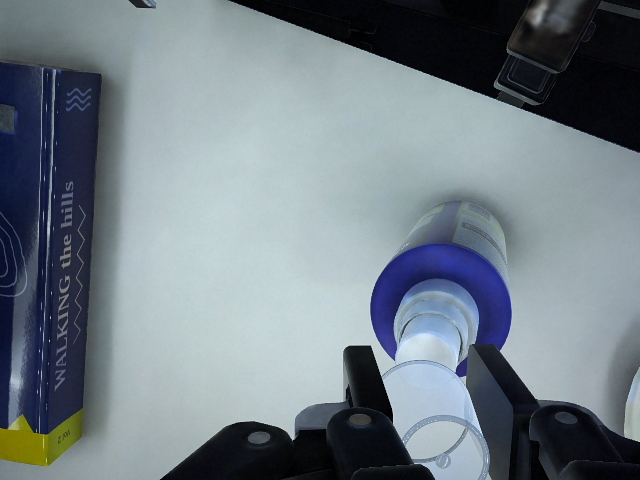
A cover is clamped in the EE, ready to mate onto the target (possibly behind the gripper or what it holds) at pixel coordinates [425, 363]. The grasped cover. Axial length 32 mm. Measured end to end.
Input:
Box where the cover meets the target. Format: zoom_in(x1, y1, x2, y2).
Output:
zoom_in(270, 240, 510, 480)
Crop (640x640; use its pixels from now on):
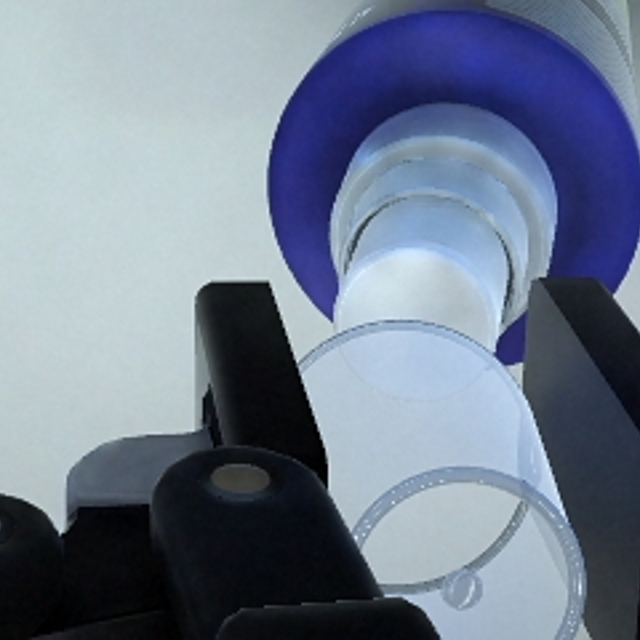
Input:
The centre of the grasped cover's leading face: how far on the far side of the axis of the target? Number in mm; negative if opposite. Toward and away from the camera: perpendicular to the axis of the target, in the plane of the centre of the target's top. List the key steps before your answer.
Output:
Leading end at (397, 456), target at (413, 328)
Gap along the axis ≈ 28.3 mm
Pushed straight on, it lands at (425, 347)
Its miss has a component of 14.9 px away from the camera
Scale that way ≈ 8.8 px/mm
Offset = 14.9 / 8.8 = 1.7 mm
Answer: +1.7
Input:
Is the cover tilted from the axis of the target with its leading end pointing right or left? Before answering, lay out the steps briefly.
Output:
Leading end at (397, 456)
30 mm back along its center line: (458, 582)
If it were straight, that would be at (356, 618)
The difference has a component of 89.3 px right
At about 13.48 px/mm, that's 89.3 / 13.48 = 6.6 mm
Its rear end leans asin(6.6 / 30) = 13° that way, so its leading end points left
Answer: left
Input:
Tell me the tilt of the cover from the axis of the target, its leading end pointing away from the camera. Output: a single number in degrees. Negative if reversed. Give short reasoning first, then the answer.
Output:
Leading end at (397, 456)
30 mm back along its center line: (458, 582)
If it were straight, that would be at (356, 618)
The difference has a component of 57.7 px towards the camera
At about 11.95 px/mm, that's 57.7 / 11.95 = 4.8 mm
Its rear end leans asin(4.8 / 30) = 9° that way, so its leading end points away from the camera
Answer: +9
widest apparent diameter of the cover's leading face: 281 px
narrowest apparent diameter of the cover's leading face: 272 px
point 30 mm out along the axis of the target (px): (382, 441)
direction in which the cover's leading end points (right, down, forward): [-0.01, -0.07, 1.00]
